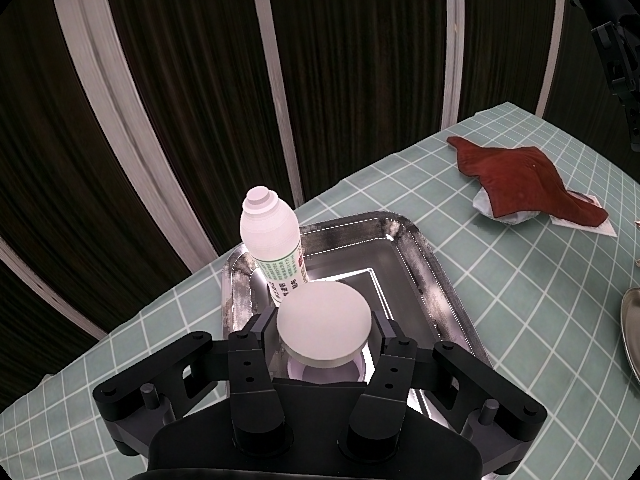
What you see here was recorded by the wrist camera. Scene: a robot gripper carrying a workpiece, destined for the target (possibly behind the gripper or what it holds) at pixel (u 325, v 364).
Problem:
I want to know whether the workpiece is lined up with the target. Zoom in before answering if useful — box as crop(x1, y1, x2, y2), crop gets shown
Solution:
crop(260, 250, 490, 480)
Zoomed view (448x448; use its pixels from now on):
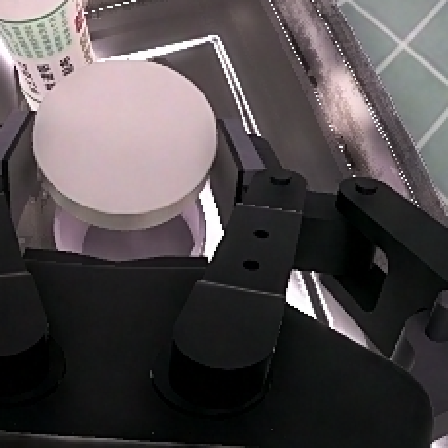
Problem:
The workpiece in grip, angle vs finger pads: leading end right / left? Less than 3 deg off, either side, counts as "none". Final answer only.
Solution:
none
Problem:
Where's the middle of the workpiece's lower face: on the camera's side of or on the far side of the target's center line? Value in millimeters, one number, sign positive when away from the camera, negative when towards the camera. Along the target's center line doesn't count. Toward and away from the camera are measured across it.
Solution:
20
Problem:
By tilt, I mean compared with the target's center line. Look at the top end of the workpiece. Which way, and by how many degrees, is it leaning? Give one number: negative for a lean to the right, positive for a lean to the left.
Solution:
-8°
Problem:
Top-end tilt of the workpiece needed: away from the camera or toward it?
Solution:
The top end needs tilting 6° toward the camera.
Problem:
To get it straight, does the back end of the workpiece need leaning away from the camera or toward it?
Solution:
Toward the camera
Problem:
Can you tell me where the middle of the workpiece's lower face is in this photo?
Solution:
(124,149)
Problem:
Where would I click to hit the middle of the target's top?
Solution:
(128,222)
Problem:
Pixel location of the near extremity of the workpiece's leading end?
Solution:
(149,227)
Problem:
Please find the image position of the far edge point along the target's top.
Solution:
(110,156)
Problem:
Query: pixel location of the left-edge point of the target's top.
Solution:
(54,240)
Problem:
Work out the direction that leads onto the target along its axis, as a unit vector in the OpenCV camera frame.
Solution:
[0.10, 0.65, 0.75]
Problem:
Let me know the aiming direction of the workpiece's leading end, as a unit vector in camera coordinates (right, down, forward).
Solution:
[0.00, 0.75, 0.66]
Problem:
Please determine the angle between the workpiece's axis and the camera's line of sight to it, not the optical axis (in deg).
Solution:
30
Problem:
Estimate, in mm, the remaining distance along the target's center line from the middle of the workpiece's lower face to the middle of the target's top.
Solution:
9 mm
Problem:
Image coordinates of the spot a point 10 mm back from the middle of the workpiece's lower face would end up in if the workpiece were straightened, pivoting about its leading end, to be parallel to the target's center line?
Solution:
(121,135)
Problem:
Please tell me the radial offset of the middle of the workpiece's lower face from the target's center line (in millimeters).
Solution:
20
